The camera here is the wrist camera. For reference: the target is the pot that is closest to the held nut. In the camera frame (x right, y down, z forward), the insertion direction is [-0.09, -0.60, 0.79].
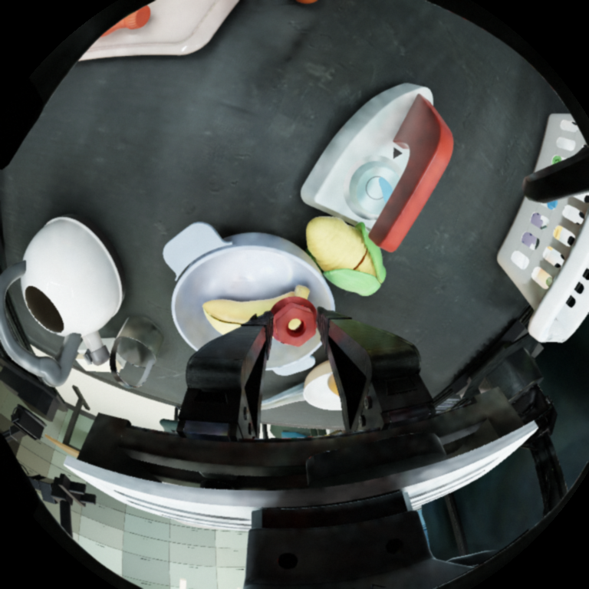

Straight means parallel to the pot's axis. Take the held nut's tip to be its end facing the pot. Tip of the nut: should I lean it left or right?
Right.
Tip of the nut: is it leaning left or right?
Left.
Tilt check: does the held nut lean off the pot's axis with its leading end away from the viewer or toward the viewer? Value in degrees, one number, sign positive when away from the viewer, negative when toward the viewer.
23
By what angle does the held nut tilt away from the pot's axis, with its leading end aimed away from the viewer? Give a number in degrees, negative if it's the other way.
23
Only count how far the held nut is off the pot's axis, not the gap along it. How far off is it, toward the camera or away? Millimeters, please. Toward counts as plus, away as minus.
+8 mm
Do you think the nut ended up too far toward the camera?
Yes
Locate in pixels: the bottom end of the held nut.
(292, 320)
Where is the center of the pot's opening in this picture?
(252, 322)
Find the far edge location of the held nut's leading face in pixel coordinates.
(293, 343)
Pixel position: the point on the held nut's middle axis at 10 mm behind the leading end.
(295, 326)
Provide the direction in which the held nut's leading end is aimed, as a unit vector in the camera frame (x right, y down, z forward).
[-0.17, -0.24, 0.96]
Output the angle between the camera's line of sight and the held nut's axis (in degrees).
22
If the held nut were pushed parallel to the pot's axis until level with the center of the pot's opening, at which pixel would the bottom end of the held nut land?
(292, 314)
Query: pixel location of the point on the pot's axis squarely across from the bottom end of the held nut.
(252, 329)
